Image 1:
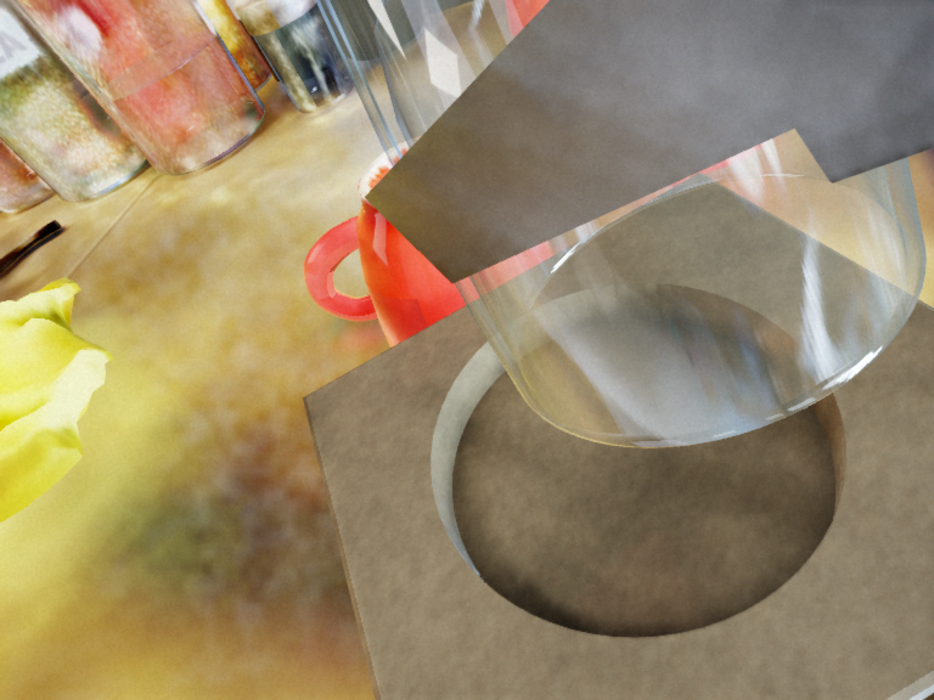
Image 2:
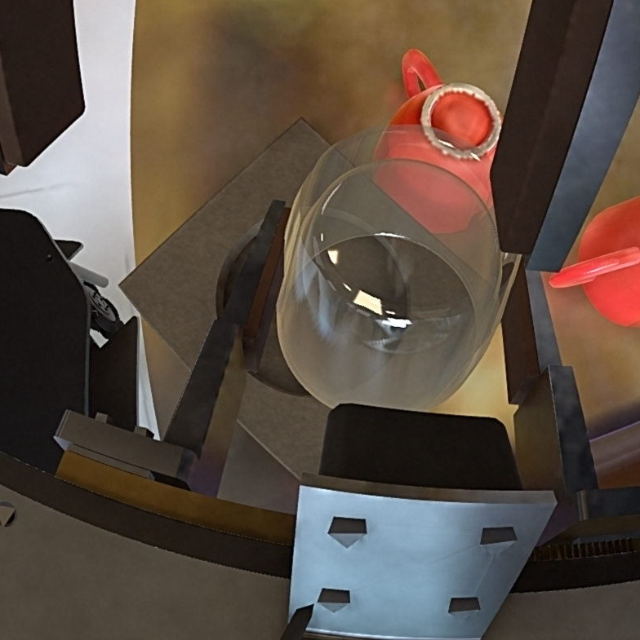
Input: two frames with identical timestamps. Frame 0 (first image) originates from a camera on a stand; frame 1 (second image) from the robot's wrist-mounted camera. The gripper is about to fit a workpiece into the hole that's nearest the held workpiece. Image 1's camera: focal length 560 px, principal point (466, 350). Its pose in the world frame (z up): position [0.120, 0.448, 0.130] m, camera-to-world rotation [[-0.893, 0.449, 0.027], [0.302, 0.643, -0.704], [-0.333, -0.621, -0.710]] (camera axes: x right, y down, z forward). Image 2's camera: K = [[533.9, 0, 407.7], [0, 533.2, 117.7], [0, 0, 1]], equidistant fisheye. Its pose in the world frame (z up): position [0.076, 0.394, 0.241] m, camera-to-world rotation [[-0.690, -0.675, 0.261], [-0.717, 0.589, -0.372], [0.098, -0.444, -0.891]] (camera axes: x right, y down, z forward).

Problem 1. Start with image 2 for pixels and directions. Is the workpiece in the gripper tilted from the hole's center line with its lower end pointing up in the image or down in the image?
down
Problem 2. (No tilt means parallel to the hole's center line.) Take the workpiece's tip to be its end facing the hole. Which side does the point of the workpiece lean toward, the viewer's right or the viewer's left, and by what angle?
The viewer's left, 3°
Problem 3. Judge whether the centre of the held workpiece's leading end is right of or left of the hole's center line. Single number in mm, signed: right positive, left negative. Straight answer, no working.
26
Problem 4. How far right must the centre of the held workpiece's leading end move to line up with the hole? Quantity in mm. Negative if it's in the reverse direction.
-26
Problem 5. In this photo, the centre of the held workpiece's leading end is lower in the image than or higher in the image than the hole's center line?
lower
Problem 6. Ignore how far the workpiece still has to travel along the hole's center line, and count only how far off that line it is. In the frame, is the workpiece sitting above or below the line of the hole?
Below
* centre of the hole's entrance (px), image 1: (612, 423)
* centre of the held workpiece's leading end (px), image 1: (681, 293)
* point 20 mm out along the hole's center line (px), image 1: (594, 360)
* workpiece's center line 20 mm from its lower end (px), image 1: (647, 211)
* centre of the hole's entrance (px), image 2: (311, 300)
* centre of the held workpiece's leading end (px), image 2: (381, 321)
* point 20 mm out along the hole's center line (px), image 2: (307, 293)
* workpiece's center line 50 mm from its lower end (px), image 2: (398, 264)
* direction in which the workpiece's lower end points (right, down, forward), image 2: [-0.14, 0.64, 0.75]
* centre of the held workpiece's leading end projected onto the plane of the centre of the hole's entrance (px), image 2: (379, 323)
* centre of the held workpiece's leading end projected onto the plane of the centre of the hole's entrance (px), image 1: (684, 326)
